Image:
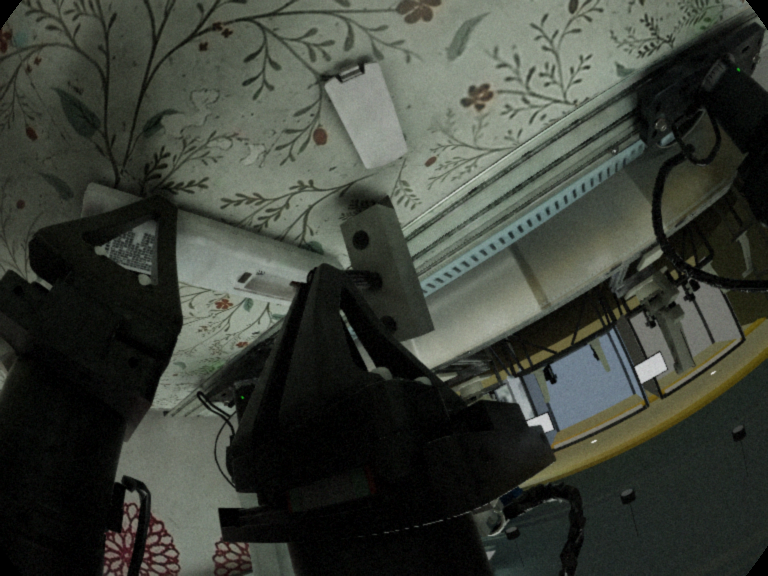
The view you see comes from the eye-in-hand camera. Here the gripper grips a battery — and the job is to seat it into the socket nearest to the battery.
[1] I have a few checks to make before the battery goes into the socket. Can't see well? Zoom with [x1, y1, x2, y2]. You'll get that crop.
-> [330, 230, 430, 330]
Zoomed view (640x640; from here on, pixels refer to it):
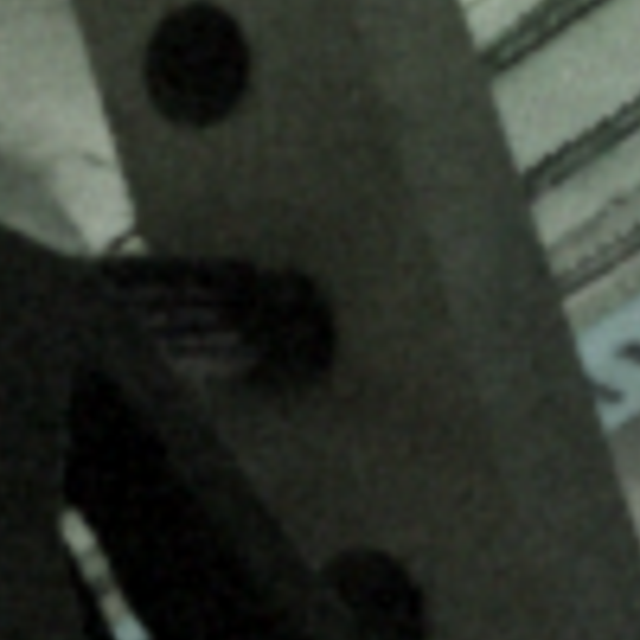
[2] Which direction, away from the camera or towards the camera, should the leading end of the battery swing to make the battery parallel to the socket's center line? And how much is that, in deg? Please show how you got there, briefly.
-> If it were straight, the battery would be seen about 35° from end-on
It's seen about 31° from end-on
Its tail end leans 35 - 31 = 4° towards the camera, so its leading end points away from the camera
Answer: 4 degrees towards
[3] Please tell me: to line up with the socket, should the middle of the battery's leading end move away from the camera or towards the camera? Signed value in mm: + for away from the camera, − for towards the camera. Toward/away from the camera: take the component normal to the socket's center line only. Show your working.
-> Leading end at (229, 314), socket at (278, 334)
Gap along the axis ≈ 2.7 mm
Pushed straight in, it lands at (246, 313)
Its miss has a component of 30.9 px away from the camera
Scale that way ≈ 9.61 px/mm
Offset = 30.9 / 9.61 = 3.2 mm
Answer: -3.2
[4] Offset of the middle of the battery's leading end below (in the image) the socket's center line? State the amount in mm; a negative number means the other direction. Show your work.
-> Leading end at (229, 314), socket at (278, 334)
Gap along the axis ≈ 2.7 mm
Pushed straight in, it lands at (246, 313)
Its miss has a component of 22.5 px up in the image
Scale that way ≈ 11.55 px/mm
Offset = 22.5 / 11.55 = 1.9 mm
Answer: -1.9
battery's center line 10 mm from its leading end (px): (165, 315)
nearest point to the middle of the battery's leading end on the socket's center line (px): (261, 335)
